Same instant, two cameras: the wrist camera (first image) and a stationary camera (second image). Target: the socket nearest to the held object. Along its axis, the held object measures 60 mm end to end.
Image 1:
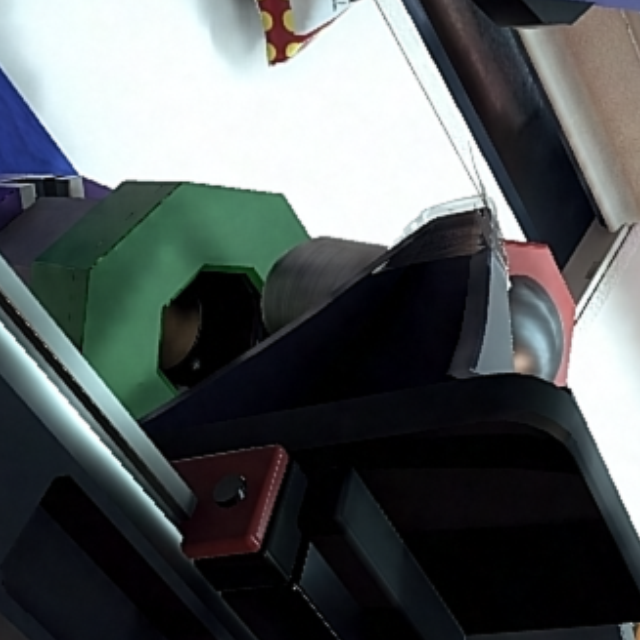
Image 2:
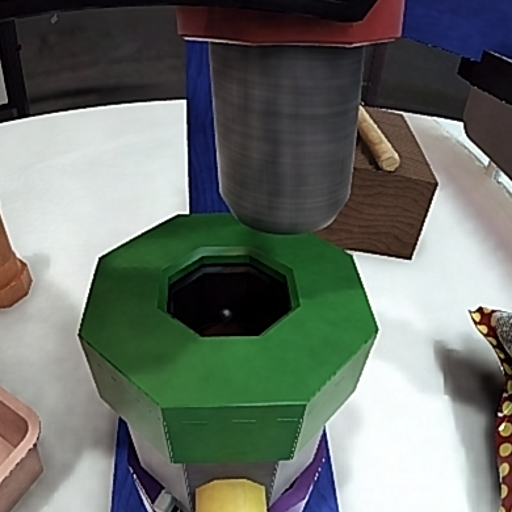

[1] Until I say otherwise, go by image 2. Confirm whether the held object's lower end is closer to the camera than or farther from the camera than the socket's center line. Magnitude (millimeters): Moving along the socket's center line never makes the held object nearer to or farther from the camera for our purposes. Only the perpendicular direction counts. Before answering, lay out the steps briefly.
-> Image 2: leading end at [284, 207], socket at [228, 286]
Image 1: leading end at [304, 296], socket at [221, 337]
Let g be the gap along the axis, d the offset away from image 2's camera, and s the offset to the right in image 2
s ≈ 10.3 mm
In image 2 it looks 16.4 mm out along the axis: 0.75 g + 0.66 d - 0.05 s = 16.4
In image 1 it looks 13.7 mm out along the axis: 0.61 g - 0.59 d + 0.53 s = 13.7
Solving: g = 18.2 mm, d = 4.9 mm
Answer: 4.9 mm farther

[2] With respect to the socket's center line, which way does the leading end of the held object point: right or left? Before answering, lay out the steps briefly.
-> Leading end at [284, 207]
30 mm back along its center line: [286, 61]
If it were straight, that would be at [301, 62]
The difference has a component of 15.4 px left
At about 6.12 px/mm, that's 15.4 / 6.12 = 2.5 mm
Its back end leans asin(2.5 / 30) = 5° that way, so its leading end points right
Answer: Right

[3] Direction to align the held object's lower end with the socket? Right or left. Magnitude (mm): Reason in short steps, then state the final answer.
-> Leading end at [284, 207], socket at [228, 286]
Gap along the axis ≈ 18.3 mm
Pushed straight in, it lands at [276, 275]
Its miss has a component of 46.6 px right
Scale that way ≈ 4.53 px/mm
Offset = 46.6 / 4.53 = 10.3 mm
Answer: 10.3 mm left

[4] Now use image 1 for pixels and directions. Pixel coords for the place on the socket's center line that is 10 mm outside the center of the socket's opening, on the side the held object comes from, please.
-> [252, 344]

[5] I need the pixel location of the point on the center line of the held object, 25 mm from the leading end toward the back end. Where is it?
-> [390, 317]

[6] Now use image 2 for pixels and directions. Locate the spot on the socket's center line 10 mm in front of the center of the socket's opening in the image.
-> [229, 250]

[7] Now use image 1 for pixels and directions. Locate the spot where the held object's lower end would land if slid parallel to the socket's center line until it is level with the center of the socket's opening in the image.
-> [246, 288]

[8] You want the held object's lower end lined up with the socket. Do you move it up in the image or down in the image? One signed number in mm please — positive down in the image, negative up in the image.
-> +10.8

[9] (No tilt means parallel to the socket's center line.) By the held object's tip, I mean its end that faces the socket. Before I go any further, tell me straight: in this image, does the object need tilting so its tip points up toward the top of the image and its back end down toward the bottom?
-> No

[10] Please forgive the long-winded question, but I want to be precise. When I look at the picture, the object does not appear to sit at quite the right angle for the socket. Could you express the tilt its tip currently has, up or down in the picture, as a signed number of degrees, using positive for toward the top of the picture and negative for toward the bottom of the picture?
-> +3°
